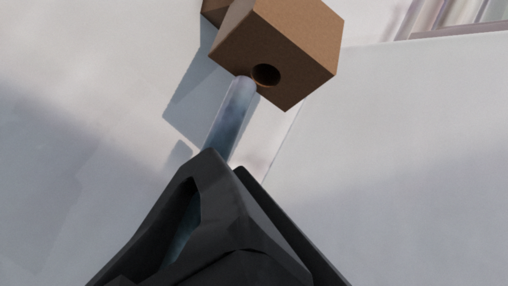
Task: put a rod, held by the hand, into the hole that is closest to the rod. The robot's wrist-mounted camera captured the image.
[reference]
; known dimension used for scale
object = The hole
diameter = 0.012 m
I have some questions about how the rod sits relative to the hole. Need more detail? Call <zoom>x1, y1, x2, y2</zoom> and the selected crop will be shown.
<zoom>190, 30, 320, 160</zoom>
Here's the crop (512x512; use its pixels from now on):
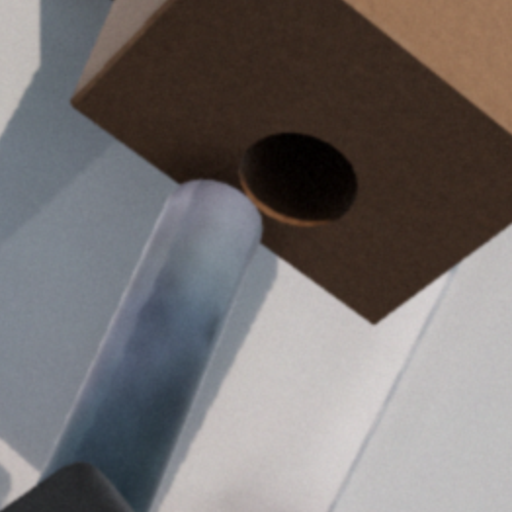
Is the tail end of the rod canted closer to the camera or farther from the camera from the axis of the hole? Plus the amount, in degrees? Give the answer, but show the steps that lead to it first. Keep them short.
If it were straight, the rod would be seen about 44° from end-on
It's seen about 46° from end-on
Its tail end leans 46 - 44 = 2° farther from the camera, so its leading end points closer to the camera
So: Farther, 2 degrees
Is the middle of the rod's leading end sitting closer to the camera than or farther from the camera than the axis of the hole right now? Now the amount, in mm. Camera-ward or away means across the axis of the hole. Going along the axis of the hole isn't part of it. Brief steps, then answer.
Leading end at [216, 213], hole at [298, 180]
Gap along the axis ≈ 2.4 mm
Pushed straight in, it lands at [222, 197]
Its miss has a component of 39.8 px farther from the camera
Scale that way ≈ 7.37 px/mm
Offset = 39.8 / 7.37 = 5.4 mm
So: Farther, 5.4 mm
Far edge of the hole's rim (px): [283, 222]
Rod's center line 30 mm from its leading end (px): [122, 431]
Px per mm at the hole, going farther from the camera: 7.5
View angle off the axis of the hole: 42 degrees
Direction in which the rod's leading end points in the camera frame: [0.28, -0.74, 0.61]
